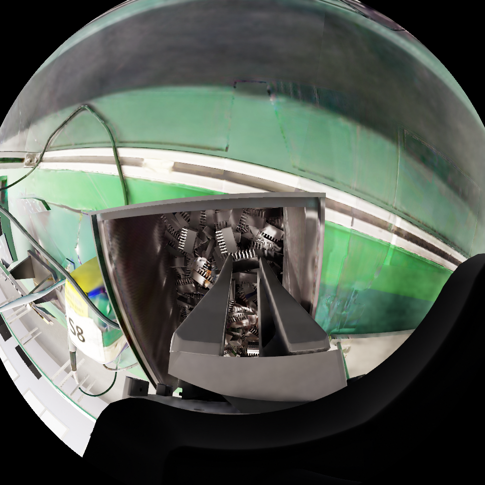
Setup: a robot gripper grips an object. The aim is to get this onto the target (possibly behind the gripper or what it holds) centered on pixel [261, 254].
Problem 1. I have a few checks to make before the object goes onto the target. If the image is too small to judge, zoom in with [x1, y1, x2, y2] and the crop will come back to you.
[190, 180, 300, 290]
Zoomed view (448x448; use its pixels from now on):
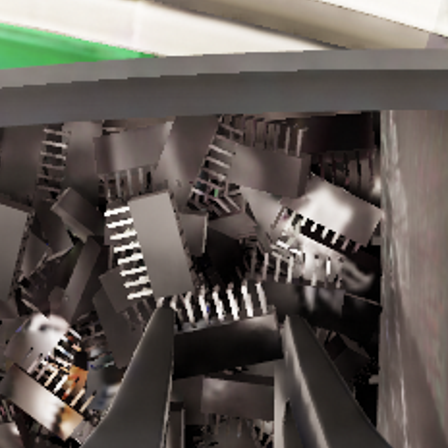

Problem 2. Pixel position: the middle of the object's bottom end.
[219, 323]

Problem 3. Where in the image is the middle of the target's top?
[292, 304]

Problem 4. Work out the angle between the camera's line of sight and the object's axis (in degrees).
21°

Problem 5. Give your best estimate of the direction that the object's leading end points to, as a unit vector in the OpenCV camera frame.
[0.09, -0.27, 0.96]

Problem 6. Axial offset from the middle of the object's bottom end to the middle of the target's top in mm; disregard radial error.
19.3 mm

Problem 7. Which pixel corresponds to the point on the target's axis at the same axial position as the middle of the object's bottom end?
[292, 337]

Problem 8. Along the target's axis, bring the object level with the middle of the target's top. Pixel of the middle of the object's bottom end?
[228, 291]

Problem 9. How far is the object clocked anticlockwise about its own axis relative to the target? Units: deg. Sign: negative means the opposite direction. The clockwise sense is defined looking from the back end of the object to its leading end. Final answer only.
+20

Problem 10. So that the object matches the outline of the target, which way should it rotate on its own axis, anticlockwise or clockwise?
clockwise

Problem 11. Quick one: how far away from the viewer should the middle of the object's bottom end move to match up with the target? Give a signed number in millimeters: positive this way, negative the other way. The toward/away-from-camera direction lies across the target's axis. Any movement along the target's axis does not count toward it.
+0.9

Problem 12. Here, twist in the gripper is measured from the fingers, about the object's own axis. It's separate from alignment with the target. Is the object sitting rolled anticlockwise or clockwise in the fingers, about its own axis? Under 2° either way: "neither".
anticlockwise
